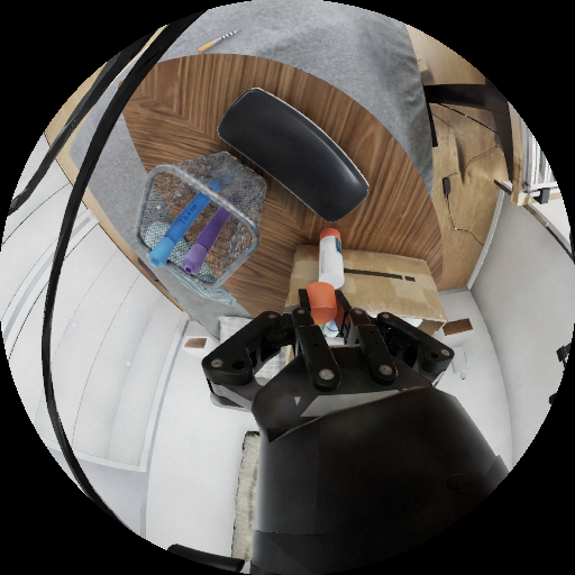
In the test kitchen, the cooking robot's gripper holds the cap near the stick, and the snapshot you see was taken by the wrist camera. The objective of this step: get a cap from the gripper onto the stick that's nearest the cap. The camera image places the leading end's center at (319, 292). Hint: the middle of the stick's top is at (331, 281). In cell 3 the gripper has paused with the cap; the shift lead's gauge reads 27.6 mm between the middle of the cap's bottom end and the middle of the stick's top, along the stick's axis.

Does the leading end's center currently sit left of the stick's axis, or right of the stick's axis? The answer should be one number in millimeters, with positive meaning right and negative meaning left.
-11.5
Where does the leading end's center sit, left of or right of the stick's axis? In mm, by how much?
11.5 mm left
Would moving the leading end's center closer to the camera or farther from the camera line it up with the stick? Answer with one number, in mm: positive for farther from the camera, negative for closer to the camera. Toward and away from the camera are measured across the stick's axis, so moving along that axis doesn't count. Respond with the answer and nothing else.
16.8
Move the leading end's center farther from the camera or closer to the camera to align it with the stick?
farther
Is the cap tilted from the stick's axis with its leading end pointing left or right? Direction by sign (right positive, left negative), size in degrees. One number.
-6
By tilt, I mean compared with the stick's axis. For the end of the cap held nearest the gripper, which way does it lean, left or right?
right
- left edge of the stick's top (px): (318, 281)
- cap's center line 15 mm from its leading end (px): (320, 306)
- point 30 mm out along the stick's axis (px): (331, 305)
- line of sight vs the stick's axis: 48°
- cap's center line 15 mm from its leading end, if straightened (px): (318, 306)
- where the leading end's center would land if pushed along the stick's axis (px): (319, 269)
